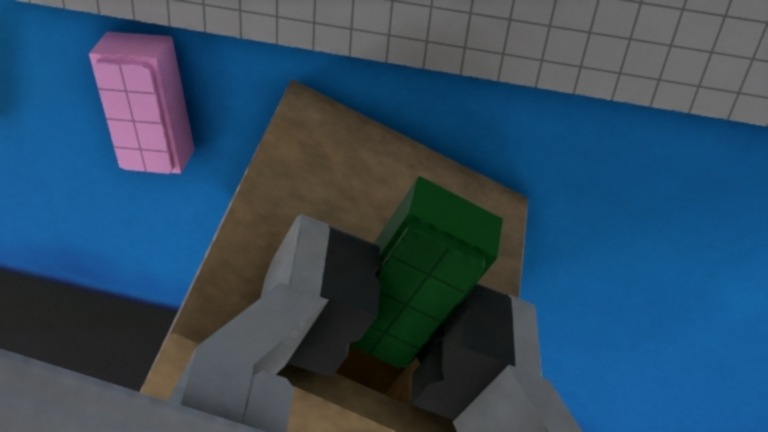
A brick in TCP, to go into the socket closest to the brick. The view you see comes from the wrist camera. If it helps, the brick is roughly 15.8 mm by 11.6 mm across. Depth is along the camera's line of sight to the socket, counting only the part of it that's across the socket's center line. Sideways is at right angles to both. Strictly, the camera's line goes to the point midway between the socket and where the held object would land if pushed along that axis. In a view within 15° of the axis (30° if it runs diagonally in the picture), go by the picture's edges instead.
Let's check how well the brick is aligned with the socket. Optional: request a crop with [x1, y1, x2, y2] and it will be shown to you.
[220, 132, 520, 432]
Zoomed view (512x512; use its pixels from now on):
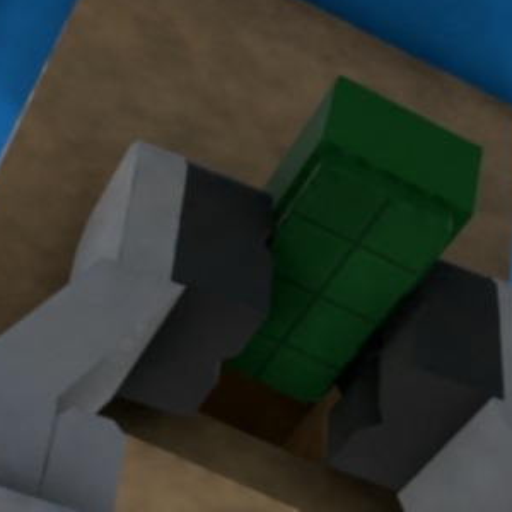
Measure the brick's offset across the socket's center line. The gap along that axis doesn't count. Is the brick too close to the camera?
No.
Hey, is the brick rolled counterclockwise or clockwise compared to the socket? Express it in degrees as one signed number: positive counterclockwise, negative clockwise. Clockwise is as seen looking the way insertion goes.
-1
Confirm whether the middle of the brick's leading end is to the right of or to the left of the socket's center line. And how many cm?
0.24 cm left
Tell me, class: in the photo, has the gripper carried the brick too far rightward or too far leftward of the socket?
It has carried it too far leftward.
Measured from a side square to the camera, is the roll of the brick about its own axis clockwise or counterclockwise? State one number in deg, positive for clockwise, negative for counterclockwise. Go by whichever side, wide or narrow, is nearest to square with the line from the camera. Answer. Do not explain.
-16
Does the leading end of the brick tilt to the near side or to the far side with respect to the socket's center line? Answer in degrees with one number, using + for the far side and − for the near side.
-2
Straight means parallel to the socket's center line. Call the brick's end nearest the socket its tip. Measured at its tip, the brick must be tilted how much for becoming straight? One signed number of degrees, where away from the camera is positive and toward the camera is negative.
+2°
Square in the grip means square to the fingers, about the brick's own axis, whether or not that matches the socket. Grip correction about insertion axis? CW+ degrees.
-8°
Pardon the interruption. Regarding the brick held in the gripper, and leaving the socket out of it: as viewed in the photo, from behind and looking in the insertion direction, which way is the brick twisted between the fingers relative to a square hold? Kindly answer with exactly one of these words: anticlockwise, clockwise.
clockwise
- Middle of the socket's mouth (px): (262, 379)
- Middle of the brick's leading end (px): (258, 346)
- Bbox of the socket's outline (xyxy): [165, 291, 351, 471]
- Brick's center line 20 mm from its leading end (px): (346, 228)
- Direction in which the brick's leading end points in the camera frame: [-0.43, 0.65, 0.63]
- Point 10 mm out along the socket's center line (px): (303, 326)
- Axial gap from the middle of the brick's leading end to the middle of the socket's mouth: 0.30 cm
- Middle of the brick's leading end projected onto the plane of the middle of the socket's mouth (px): (247, 361)
